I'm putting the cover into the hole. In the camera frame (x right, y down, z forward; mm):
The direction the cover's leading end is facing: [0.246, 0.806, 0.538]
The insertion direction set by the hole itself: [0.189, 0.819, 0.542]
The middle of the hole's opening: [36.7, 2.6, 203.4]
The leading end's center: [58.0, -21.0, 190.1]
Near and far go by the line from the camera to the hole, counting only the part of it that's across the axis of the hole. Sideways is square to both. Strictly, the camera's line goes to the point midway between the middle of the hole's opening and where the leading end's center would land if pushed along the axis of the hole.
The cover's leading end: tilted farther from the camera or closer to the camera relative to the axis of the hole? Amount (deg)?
Farther, 1°
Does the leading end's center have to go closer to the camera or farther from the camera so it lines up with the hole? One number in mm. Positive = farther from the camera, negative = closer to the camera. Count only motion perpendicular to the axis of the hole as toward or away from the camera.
-6.1
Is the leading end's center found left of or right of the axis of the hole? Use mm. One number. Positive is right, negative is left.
25.4
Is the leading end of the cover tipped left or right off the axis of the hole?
Right
